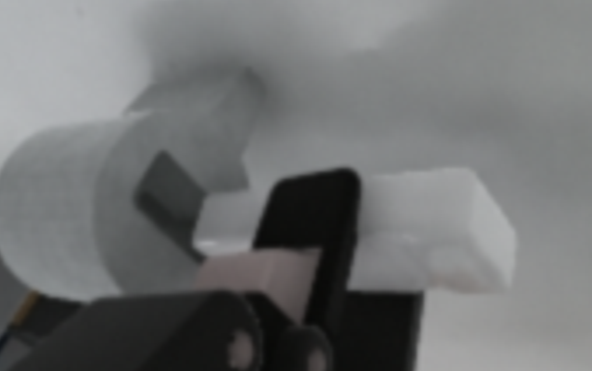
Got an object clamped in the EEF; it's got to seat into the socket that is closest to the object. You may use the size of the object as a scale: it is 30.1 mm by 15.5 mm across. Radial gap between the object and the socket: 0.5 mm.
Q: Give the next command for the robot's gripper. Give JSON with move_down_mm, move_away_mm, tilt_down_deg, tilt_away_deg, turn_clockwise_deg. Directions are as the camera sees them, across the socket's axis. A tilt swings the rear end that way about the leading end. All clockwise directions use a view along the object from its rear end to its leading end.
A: {"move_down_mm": -7.8, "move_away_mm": -13.9, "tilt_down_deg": 4, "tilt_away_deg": 0, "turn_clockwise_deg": 9}

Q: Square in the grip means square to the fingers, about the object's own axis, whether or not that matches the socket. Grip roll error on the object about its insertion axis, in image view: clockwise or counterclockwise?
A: counterclockwise

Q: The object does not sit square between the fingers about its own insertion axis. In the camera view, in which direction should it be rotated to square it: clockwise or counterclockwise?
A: Clockwise

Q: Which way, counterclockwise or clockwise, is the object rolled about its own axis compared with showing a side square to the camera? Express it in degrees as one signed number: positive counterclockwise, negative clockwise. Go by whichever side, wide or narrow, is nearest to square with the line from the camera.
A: -26

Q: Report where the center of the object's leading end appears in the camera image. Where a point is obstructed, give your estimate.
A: [231, 242]

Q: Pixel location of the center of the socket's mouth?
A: [184, 211]

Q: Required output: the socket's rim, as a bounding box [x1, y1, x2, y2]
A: [127, 146, 232, 271]

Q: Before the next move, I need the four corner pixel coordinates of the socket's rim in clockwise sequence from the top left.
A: [161, 146], [232, 220], [205, 271], [127, 199]

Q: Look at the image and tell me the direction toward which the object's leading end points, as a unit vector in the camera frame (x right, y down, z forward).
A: [-0.81, 0.09, 0.59]

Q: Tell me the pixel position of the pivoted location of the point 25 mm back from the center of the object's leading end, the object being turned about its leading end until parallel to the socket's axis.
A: [306, 246]

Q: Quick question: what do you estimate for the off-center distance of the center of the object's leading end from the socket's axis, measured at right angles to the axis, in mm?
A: 15.9 mm
